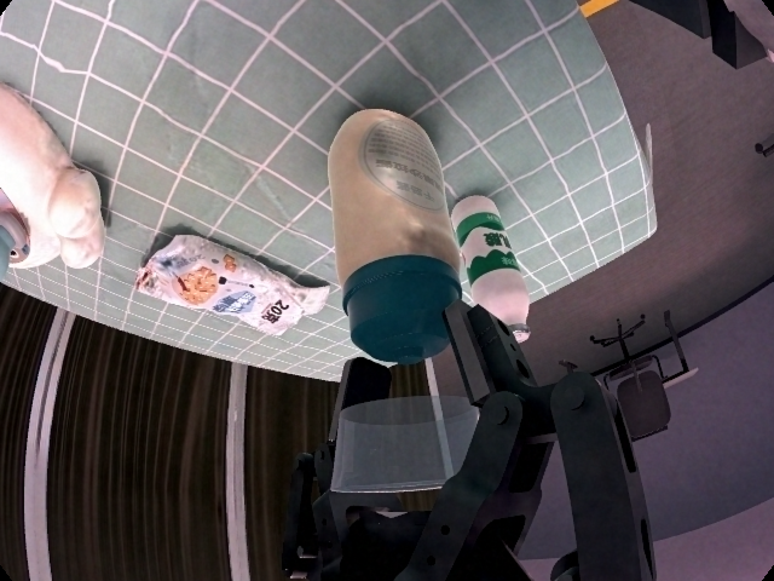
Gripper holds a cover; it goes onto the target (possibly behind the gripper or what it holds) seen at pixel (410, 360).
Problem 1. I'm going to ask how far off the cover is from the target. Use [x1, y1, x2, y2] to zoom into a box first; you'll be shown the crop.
[270, 310, 490, 530]
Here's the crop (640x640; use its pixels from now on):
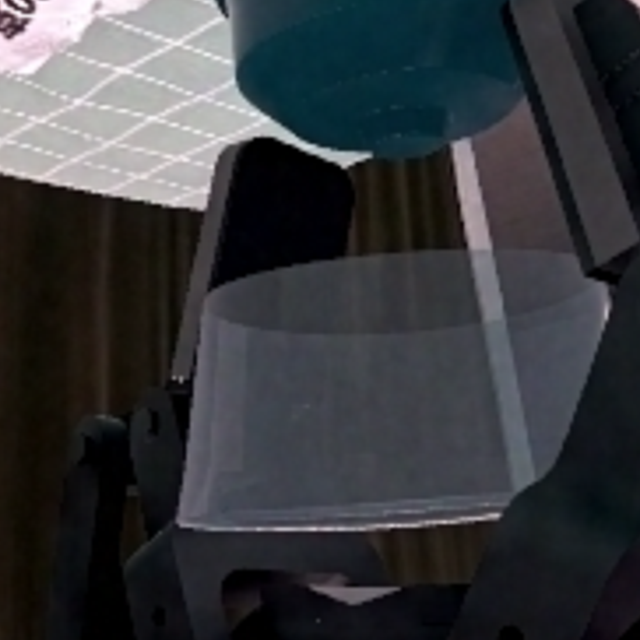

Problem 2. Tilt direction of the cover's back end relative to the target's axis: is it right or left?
Left

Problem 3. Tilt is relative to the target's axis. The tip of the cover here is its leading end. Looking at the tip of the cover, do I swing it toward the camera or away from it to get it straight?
Toward

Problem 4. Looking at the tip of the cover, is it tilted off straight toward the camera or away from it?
Away

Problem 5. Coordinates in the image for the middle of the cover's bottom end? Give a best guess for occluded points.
(404, 300)

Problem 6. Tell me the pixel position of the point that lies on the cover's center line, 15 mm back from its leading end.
(413, 422)

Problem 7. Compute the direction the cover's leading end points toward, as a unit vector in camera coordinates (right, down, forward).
[-0.05, -0.84, 0.55]

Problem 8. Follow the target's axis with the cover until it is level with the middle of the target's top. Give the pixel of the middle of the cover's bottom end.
(387, 149)
